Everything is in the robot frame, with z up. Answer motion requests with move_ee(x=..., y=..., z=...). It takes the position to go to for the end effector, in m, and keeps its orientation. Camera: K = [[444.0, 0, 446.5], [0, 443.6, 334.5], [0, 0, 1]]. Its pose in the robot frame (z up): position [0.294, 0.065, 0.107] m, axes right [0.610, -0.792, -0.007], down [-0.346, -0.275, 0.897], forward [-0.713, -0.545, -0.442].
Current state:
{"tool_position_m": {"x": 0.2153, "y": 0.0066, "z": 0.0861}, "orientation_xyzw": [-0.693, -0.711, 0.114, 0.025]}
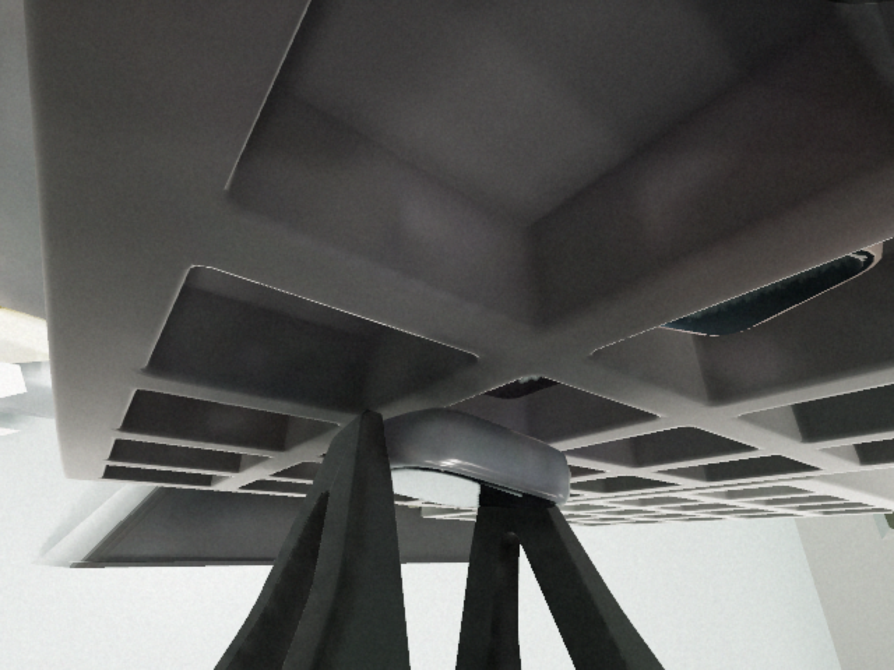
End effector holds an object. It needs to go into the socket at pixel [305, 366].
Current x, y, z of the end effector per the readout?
{"x": 0.2153, "y": 0.0066, "z": 0.0861}
